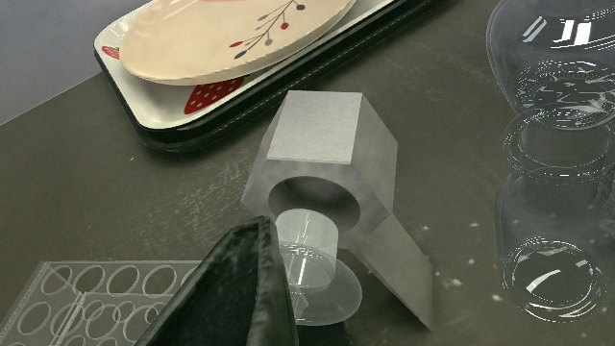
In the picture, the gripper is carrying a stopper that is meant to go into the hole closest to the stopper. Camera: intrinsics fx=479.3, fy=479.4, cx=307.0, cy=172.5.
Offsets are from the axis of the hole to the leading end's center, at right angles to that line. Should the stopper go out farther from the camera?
No
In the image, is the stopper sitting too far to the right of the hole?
No
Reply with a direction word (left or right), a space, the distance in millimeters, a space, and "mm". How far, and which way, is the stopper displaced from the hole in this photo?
left 0.7 mm
